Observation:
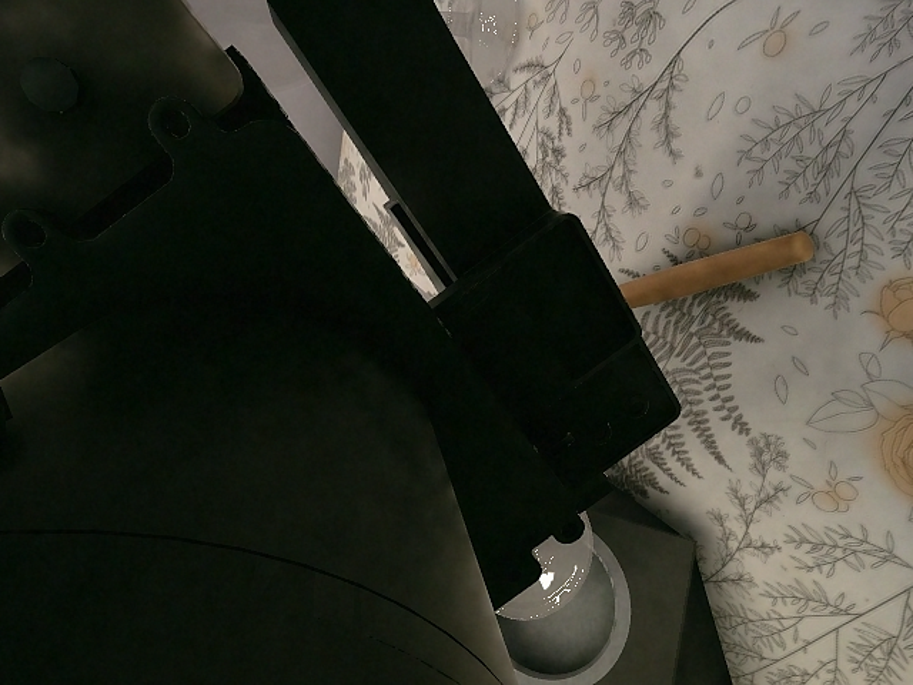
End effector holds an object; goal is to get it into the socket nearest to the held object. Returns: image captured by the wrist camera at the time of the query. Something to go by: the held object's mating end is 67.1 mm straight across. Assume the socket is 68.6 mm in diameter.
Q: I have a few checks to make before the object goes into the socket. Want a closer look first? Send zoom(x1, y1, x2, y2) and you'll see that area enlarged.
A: zoom(350, 275, 760, 685)
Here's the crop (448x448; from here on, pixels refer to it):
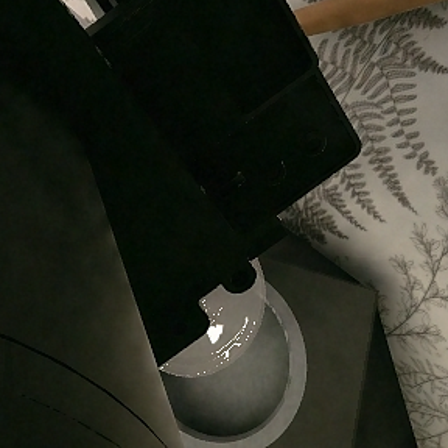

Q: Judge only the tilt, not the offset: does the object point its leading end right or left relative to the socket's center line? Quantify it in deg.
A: Hard to tell from this view: probably between 1 degree left and 41 degrees right. A closer look or another angle would help.

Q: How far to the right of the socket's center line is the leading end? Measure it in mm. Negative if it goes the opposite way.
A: -7

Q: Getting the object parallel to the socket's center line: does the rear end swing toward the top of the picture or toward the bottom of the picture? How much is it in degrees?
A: Unclear from this view: somewhere between 17 degrees up and 25 degrees down. A closer look or another angle would help.

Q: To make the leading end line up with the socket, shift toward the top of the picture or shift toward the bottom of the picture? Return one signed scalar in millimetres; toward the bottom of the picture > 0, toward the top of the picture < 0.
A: 24
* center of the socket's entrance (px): [213, 353]
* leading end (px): [190, 292]
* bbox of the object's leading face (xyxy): [122, 219, 265, 377]

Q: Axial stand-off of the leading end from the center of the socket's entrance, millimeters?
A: Hard to tell from nearly end-on: about 8 to 38 mm. A look from the side would settle it.
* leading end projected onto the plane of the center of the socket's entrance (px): [194, 296]
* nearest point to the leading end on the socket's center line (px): [210, 353]
